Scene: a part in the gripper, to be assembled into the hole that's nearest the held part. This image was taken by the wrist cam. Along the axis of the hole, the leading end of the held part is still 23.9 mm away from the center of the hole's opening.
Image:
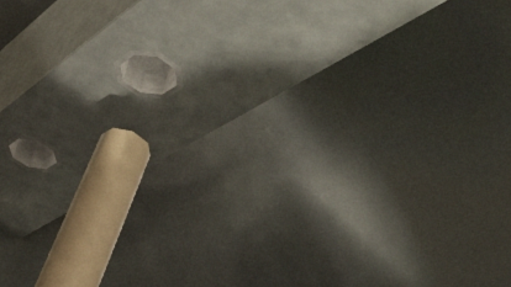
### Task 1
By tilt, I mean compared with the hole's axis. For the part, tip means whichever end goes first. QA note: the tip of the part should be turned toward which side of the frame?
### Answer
Left

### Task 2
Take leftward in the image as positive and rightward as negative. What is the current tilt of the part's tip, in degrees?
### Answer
-5.3°

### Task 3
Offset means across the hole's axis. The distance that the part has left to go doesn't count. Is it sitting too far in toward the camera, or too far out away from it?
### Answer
Too far in toward the camera

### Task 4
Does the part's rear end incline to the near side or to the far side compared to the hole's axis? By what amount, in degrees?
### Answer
Far side, 1.0°

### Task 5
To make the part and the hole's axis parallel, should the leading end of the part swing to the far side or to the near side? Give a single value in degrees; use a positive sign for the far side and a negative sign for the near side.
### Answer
+1.0

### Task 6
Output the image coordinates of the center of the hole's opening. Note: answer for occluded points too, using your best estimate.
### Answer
(148, 75)

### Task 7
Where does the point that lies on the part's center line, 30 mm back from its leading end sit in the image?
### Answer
(75, 265)

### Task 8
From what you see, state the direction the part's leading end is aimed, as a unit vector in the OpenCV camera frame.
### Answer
[0.35, -0.77, 0.53]

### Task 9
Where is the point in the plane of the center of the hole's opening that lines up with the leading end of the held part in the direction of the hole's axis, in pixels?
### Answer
(150, 60)
